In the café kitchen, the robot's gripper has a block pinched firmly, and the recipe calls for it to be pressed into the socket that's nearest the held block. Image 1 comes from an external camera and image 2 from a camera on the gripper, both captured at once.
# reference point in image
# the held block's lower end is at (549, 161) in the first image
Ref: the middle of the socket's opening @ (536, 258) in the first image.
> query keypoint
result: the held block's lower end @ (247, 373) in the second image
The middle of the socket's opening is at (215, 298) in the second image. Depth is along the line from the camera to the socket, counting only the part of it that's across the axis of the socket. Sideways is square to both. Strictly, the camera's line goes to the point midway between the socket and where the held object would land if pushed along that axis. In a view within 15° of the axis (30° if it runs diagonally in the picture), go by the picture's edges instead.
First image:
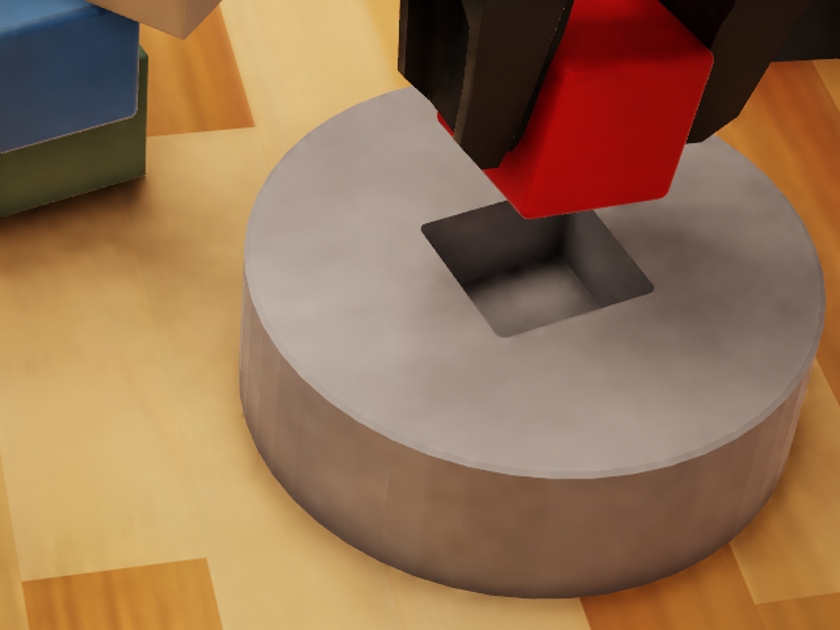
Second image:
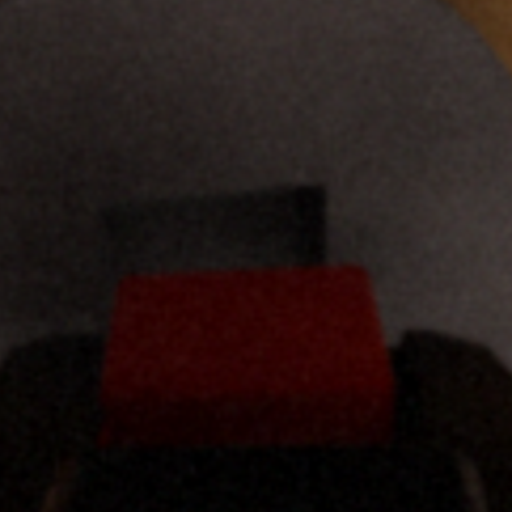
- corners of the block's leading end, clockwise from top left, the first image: (431, 120), (575, 102), (668, 201), (522, 224)
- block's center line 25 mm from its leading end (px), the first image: (589, 33)
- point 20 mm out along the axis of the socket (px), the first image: (550, 170)
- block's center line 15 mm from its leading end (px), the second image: (248, 439)
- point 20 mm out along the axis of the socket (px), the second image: (243, 364)
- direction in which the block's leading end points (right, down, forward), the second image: [0.09, -0.40, 0.91]
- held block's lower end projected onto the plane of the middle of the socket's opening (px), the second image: (216, 301)
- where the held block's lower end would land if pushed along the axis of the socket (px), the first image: (534, 256)
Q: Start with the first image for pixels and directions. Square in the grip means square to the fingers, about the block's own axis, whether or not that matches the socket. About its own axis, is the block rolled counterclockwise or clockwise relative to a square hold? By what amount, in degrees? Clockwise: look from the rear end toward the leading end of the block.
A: counterclockwise, 3°
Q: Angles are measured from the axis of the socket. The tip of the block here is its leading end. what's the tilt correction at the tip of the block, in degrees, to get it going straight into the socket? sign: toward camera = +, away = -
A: -8°
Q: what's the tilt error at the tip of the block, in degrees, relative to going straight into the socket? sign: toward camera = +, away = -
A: +8°
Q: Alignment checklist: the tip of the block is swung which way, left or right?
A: left
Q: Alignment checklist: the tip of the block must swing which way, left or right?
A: right
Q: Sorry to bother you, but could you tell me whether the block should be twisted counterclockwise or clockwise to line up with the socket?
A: Clockwise
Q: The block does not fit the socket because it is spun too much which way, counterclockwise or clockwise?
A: counterclockwise
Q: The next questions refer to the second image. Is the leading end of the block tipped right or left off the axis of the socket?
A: right
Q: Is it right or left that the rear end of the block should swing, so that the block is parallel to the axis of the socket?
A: right
